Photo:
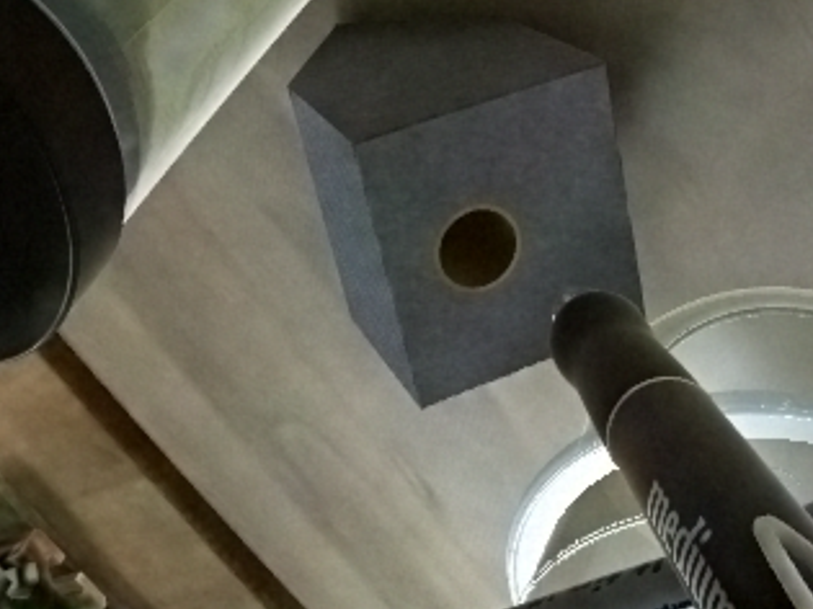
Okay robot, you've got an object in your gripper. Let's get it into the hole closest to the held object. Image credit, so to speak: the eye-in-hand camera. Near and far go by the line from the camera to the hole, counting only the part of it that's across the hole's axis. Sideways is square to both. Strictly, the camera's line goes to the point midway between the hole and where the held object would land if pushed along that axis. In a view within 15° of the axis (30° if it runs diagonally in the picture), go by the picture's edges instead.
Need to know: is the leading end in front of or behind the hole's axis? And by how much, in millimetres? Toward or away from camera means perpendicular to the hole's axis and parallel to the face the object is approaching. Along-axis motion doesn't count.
Behind, 1 mm
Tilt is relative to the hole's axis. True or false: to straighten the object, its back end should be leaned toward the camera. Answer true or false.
false
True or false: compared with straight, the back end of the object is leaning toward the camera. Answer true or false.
true
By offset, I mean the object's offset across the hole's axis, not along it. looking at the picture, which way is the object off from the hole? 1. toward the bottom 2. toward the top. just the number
2
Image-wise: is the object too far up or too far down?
Too far up
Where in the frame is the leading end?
(568, 296)
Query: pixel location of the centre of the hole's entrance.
(478, 249)
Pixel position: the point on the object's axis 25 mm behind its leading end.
(606, 350)
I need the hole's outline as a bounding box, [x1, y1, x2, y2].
[439, 209, 516, 287]
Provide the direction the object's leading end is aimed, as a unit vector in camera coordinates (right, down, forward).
[-0.10, -0.29, 0.95]
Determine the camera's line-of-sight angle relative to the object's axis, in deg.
17.4°
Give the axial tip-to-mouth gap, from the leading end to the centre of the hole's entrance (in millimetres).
25 mm
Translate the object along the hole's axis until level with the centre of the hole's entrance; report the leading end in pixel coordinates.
(494, 235)
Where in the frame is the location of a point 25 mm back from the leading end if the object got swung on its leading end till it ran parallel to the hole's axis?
(661, 375)
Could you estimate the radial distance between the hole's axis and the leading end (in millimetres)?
3 mm
